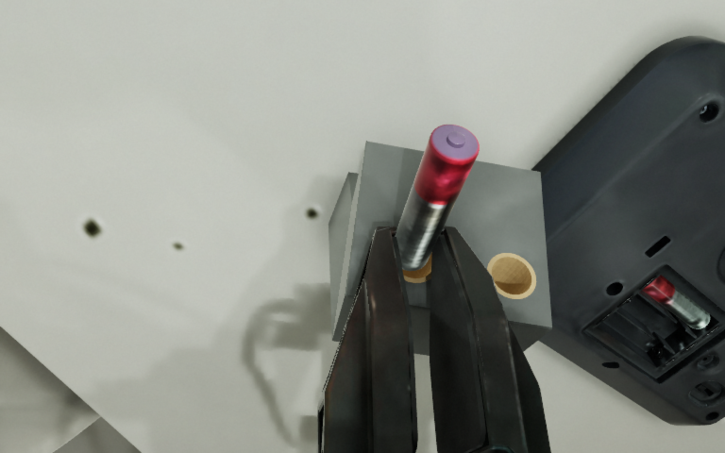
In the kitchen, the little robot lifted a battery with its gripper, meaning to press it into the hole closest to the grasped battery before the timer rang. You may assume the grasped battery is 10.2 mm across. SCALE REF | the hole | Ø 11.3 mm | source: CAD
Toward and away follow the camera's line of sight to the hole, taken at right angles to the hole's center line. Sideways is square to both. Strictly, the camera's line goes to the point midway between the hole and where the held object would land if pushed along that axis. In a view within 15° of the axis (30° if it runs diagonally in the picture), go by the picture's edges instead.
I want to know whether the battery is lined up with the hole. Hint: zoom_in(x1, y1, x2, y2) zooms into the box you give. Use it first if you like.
zoom_in(340, 150, 500, 310)
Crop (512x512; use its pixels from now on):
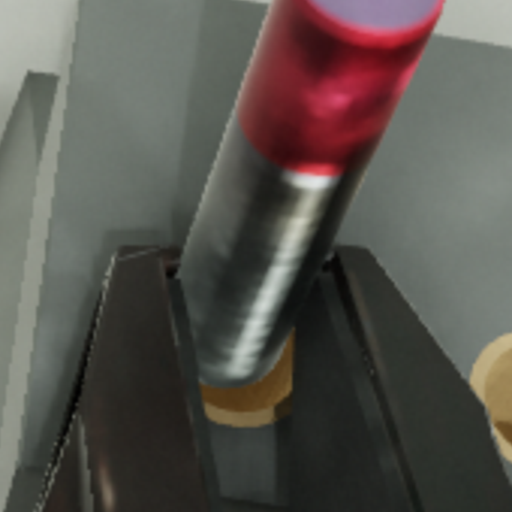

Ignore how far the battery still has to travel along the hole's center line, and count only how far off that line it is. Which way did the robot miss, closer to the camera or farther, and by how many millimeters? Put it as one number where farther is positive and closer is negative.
-1.7 mm

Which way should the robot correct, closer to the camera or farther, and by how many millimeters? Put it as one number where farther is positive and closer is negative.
+1.7 mm

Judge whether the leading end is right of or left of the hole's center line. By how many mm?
Left, 1.7 mm

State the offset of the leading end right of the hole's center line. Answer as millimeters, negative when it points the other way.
-1.7

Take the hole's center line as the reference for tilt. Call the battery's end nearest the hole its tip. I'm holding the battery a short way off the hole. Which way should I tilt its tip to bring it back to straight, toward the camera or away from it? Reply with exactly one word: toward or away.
away

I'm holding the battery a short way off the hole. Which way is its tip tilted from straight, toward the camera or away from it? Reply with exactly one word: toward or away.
toward
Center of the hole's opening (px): [236, 350]
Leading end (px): [218, 339]
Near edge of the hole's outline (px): [210, 405]
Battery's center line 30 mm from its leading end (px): [313, 107]
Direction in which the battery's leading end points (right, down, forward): [-0.15, 0.57, 0.81]
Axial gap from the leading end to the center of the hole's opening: 3.4 mm
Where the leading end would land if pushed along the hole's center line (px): [209, 357]
